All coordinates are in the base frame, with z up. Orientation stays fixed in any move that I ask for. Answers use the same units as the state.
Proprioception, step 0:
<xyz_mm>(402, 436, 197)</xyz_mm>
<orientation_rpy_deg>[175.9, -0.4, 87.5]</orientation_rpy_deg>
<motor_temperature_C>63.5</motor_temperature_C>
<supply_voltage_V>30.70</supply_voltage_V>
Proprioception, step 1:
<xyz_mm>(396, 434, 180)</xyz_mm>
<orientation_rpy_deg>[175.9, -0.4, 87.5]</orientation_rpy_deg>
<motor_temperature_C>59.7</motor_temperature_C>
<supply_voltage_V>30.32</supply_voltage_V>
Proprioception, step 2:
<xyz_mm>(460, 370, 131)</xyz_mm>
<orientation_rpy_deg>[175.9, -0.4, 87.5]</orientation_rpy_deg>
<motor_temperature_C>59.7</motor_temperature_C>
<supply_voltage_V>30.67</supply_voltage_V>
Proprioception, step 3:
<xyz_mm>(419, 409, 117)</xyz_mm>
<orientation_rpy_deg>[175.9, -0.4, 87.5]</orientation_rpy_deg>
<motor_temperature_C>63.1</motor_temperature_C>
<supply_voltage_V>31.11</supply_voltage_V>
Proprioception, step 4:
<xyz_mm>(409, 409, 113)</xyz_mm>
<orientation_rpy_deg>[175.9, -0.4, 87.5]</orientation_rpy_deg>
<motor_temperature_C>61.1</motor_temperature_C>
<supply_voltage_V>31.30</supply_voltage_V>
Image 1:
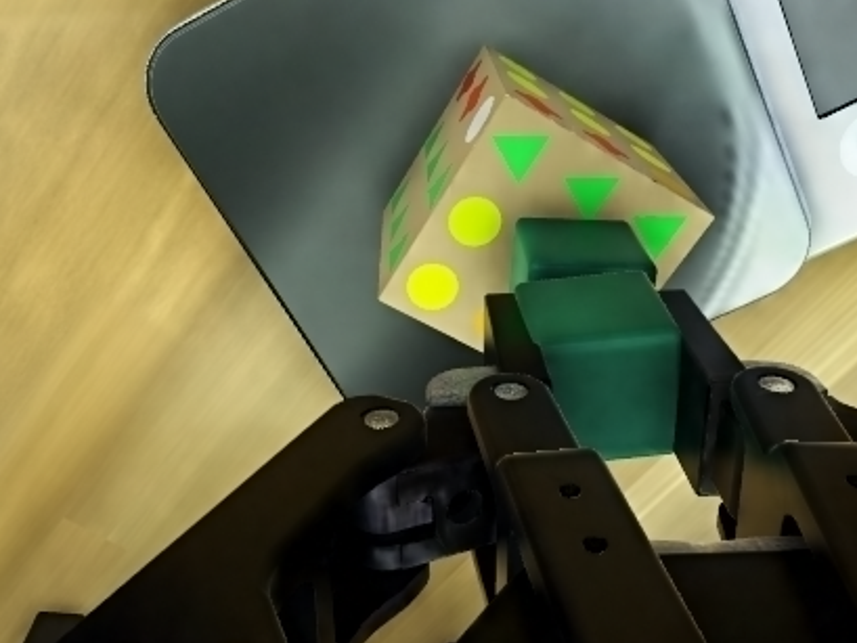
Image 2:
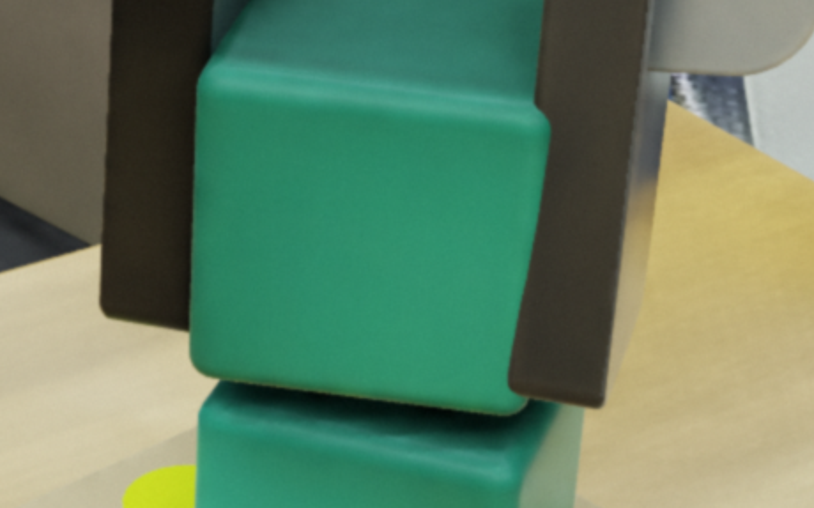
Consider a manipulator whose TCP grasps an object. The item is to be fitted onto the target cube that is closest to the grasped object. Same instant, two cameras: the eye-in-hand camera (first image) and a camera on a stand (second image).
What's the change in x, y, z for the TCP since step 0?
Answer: (7, -27, -84)
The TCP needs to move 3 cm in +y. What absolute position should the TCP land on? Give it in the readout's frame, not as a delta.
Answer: (409, 439, 113)
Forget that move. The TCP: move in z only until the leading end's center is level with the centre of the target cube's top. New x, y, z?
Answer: (409, 409, 110)
